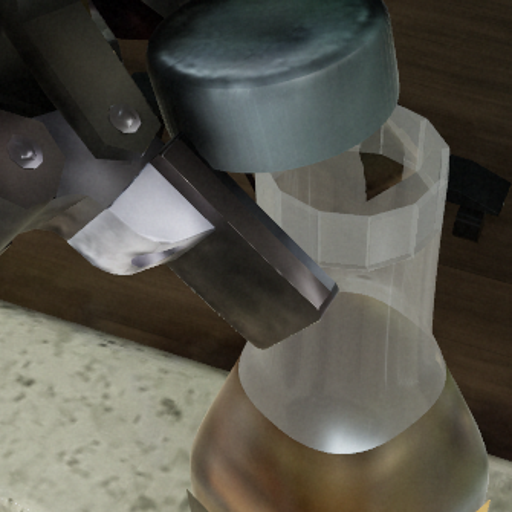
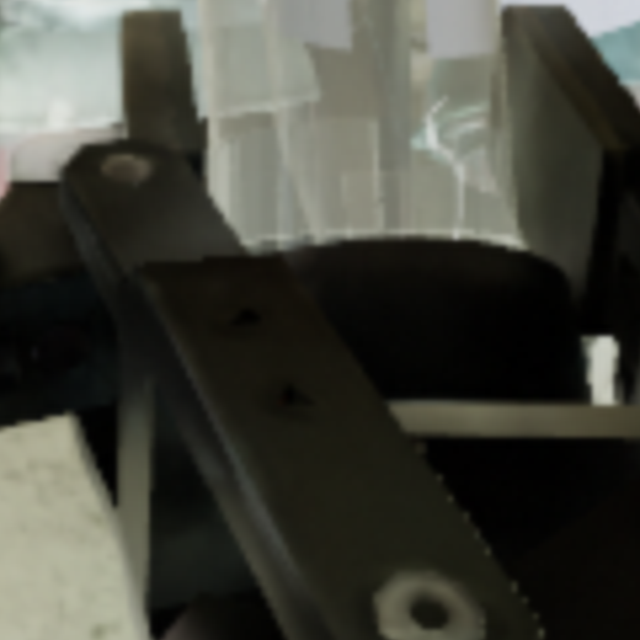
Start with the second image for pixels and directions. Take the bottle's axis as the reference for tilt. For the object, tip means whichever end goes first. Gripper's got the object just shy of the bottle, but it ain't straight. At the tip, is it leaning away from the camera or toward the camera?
Away
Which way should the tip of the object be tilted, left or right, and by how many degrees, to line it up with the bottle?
Right, 2.3 degrees
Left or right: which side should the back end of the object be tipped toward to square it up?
Left
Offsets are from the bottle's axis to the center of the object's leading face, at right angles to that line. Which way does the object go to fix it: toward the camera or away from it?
Away from the camera, 12.9 mm.
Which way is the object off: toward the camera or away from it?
Toward the camera, 12.9 mm.
